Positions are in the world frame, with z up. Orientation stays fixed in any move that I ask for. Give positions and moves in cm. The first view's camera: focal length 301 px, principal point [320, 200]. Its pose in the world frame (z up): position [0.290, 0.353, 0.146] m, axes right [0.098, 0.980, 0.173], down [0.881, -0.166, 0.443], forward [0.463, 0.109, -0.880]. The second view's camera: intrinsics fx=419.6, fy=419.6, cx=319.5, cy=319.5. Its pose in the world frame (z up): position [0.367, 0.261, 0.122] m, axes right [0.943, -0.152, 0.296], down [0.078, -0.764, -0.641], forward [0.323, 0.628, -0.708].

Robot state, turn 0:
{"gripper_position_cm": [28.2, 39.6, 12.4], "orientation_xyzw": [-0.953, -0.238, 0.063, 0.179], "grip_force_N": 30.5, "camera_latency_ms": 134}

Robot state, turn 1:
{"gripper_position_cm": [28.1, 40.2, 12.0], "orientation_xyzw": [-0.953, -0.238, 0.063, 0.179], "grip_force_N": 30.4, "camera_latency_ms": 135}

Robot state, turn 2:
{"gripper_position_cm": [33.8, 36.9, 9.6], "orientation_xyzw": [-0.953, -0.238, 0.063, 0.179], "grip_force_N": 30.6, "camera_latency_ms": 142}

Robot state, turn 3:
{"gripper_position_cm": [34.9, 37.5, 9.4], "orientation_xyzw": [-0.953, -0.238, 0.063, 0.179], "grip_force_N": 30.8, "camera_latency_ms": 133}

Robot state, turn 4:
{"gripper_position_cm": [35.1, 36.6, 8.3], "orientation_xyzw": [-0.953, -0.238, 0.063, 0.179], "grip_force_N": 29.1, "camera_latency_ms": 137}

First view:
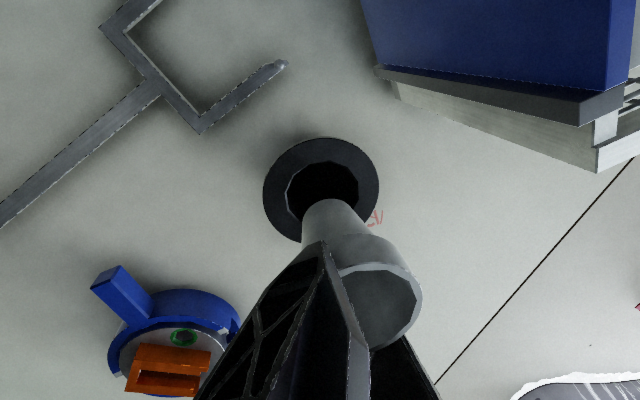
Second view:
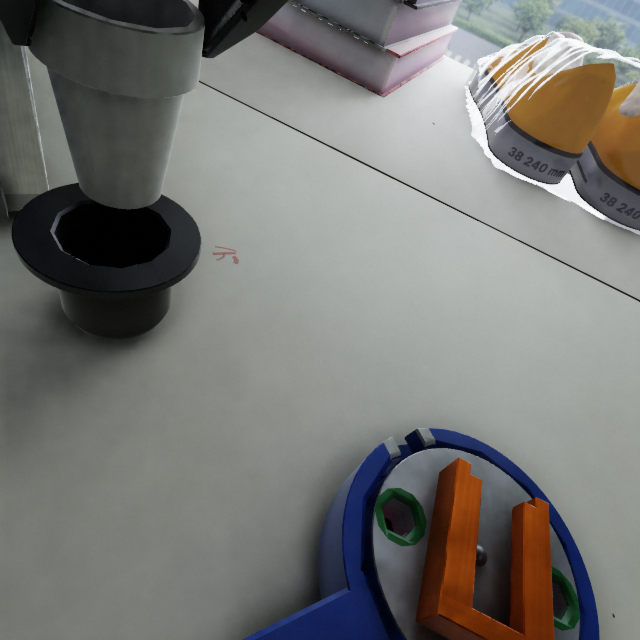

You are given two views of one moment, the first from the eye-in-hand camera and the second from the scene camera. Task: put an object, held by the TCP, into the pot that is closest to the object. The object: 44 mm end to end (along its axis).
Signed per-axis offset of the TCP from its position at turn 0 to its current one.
[6.9, -3.0, -4.1]

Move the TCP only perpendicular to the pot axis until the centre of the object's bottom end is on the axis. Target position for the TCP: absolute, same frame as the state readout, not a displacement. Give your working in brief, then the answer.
Now at [35.1, 36.6, 8.3]
Move by [-0.3, 0.1, 0.0]
x: 35.1 - 0.3 = 34.8
y: 36.6 + 0.1 = 36.7
z: 8.3 + 0.0 = 8.3
Answer: [34.8, 36.7, 8.3]

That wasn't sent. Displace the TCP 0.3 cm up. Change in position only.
[0.0, 0.0, 0.3]
